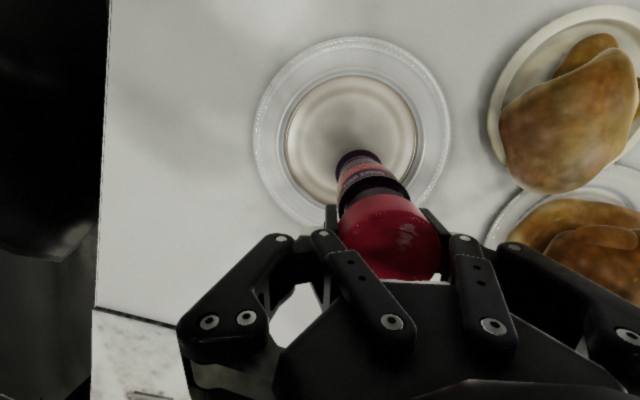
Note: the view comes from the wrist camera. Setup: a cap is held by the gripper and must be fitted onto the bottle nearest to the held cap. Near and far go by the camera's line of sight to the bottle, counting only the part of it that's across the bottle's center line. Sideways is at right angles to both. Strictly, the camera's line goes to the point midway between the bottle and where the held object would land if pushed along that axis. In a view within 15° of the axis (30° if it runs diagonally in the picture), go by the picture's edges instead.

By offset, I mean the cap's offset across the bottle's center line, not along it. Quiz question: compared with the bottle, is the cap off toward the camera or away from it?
Toward it
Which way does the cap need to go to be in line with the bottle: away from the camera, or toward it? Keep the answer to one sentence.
It needs to go away from the camera.
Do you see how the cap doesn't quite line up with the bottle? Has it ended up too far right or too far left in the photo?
It's ended up too far left.
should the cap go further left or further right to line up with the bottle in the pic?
further right
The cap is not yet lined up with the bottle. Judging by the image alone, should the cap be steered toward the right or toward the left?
Toward the right
